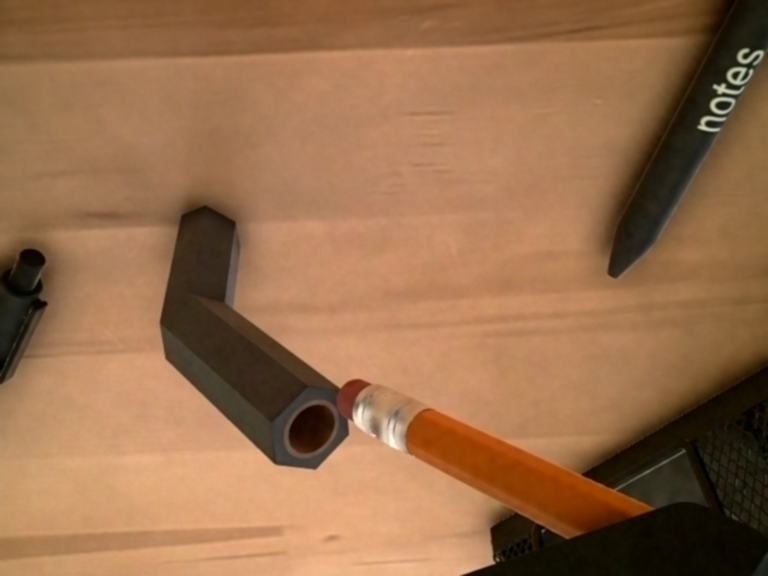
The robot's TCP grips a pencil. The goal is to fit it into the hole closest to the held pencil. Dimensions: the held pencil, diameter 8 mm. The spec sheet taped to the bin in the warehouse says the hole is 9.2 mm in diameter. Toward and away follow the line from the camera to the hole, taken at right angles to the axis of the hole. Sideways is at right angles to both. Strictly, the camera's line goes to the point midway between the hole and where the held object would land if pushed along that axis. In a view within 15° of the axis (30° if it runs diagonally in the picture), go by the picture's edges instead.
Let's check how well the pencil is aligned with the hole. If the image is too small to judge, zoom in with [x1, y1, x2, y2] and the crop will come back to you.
[270, 250, 520, 500]
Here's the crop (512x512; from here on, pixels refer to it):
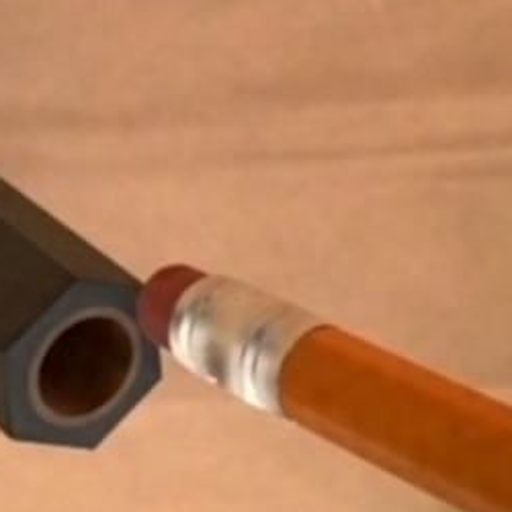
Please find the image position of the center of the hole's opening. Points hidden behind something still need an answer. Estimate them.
(86, 366)
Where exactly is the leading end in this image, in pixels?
(166, 301)
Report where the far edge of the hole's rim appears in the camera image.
(118, 391)
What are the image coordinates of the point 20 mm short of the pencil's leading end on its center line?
(332, 382)
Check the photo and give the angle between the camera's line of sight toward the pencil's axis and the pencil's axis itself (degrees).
41
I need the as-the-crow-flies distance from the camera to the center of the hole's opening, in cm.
15.3 cm
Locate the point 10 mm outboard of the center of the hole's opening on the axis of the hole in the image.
(150, 421)
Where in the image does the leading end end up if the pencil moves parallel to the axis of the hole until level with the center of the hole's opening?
(120, 267)
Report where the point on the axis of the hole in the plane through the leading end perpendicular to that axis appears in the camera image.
(130, 404)
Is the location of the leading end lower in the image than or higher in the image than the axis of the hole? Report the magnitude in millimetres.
8.2 mm higher
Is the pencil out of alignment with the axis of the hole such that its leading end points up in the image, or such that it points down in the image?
Down
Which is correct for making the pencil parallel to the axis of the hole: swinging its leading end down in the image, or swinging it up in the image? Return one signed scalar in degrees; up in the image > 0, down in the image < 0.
7
